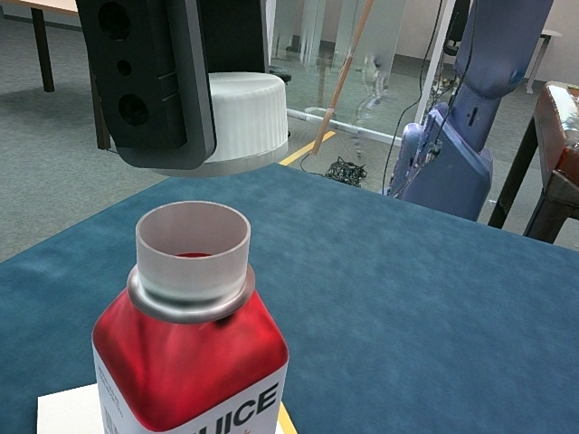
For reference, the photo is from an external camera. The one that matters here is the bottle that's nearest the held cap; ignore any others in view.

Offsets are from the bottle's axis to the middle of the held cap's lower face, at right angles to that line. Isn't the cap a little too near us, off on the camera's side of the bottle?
No

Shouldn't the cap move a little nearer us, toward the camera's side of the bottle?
Yes

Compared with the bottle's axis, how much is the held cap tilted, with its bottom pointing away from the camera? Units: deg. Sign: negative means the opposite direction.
-5

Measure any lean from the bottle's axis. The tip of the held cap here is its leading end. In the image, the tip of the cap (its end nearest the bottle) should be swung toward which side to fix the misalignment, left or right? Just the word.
left

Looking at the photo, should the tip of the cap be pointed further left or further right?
It should be pointed further left.
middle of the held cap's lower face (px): [217, 152]
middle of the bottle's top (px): [194, 226]
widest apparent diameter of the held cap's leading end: 145 px
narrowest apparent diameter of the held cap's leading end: 43 px
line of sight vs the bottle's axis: 58°
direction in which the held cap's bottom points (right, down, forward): [0.05, 0.89, 0.45]
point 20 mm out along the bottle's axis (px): [195, 167]
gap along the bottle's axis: 24 mm
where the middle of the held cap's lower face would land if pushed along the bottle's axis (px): [214, 222]
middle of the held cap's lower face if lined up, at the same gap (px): [195, 155]
